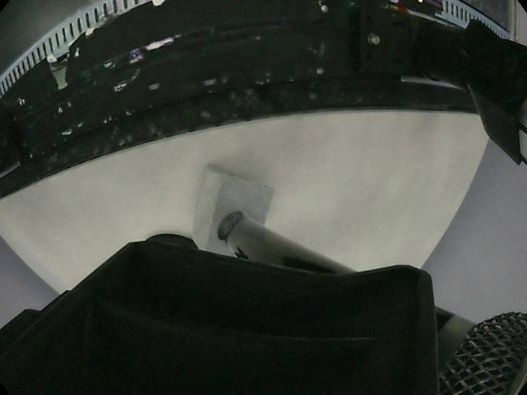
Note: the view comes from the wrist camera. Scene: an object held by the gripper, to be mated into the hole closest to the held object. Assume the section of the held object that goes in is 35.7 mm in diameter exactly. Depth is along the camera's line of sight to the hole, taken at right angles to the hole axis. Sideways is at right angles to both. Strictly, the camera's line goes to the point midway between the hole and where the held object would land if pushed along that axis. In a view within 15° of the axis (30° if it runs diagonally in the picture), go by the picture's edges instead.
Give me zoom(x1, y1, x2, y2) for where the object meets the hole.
zoom(170, 190, 330, 350)
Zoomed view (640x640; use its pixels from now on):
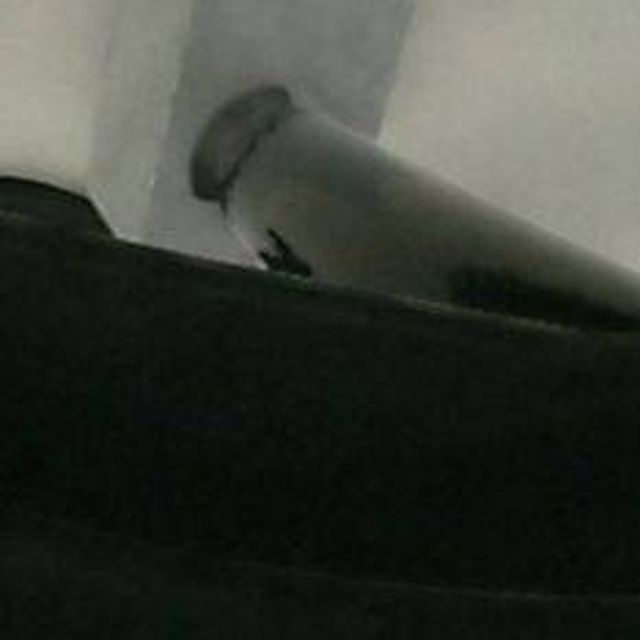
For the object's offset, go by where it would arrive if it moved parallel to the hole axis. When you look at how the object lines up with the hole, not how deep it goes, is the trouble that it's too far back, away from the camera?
Yes
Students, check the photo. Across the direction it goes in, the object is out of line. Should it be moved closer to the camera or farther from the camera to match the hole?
Closer
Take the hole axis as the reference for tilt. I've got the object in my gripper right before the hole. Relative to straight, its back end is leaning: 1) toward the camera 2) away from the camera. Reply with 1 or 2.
1
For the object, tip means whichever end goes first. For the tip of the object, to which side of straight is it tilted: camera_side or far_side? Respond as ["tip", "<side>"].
["tip", "far_side"]
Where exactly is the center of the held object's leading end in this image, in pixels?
(287, 179)
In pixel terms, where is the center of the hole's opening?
(265, 163)
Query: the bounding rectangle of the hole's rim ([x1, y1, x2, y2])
[189, 85, 336, 237]
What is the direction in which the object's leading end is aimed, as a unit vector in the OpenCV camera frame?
[-0.35, -0.07, 0.93]
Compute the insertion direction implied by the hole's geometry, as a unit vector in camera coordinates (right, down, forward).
[-0.53, -0.22, 0.82]
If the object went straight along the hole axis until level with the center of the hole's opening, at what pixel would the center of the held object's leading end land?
(277, 170)
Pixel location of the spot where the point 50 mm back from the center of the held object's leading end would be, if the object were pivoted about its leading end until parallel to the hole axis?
(403, 269)
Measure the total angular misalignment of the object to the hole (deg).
15°
